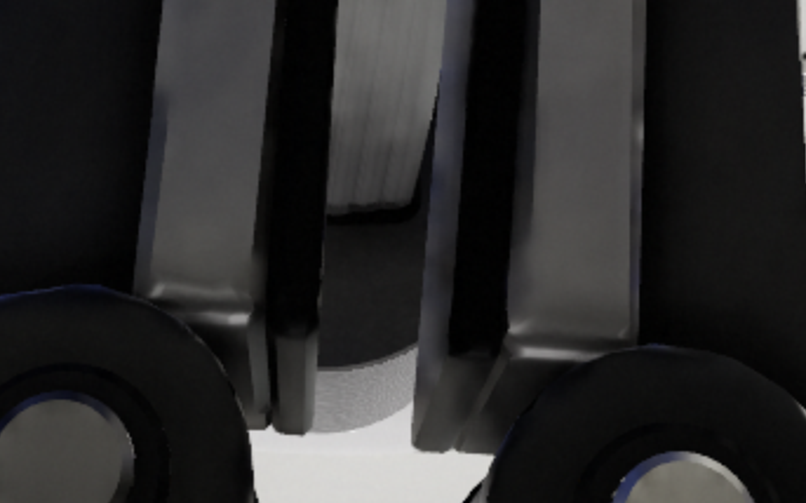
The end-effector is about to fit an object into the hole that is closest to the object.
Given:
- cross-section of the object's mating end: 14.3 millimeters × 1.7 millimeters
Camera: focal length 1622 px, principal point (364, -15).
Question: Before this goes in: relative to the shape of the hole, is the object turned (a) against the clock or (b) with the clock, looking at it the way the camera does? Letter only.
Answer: a
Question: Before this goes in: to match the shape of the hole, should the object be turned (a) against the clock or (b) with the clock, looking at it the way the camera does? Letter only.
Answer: b
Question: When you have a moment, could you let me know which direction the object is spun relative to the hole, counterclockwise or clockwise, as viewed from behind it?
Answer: Counterclockwise
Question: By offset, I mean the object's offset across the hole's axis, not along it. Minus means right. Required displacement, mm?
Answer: 1 mm
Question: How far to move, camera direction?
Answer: 2 mm away from the camera.
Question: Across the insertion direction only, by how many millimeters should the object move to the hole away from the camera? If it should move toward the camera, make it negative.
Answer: +2 mm
